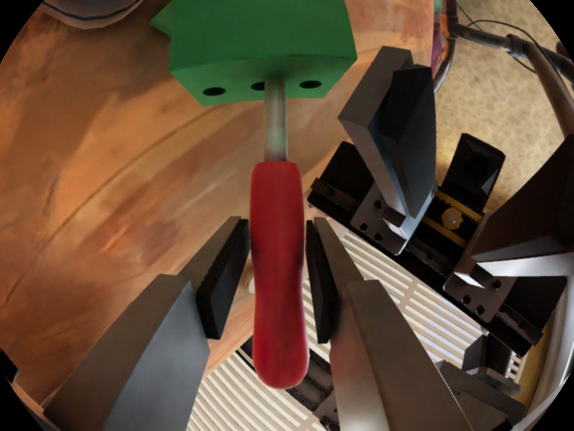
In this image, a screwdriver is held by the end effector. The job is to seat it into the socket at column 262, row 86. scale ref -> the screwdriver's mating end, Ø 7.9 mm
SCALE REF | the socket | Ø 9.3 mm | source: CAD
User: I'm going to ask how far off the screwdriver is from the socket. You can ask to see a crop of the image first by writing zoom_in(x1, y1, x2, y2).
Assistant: zoom_in(210, 40, 350, 180)
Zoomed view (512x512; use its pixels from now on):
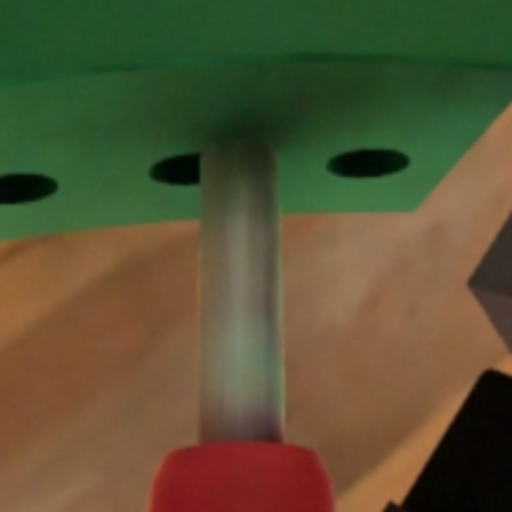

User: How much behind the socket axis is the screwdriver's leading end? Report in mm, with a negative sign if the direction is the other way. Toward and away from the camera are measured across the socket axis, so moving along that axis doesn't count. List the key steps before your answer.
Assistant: Leading end at x=239, y=158, socket at x=192, y=169
Gap along the axis ≈ 1.9 mm
Pushed straight in, it lands at x=238, y=141
Its miss has a component of 24.9 px toward the viewer
Scale that way ≈ 3.51 px/mm
Offset = 24.9 / 3.51 = 7.1 mm
So: -7.1

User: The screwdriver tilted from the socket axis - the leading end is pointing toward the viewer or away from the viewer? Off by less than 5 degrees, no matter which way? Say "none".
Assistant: away

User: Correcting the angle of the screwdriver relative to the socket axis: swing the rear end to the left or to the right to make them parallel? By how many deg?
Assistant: right, 4 degrees
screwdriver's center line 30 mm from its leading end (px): x=241, y=445
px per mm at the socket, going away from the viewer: 3.3
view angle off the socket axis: 68 degrees
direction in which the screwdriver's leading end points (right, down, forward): [-0.02, -1.00, -0.03]
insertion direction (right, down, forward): [-0.08, -0.98, -0.20]
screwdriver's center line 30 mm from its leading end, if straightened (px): x=263, y=451
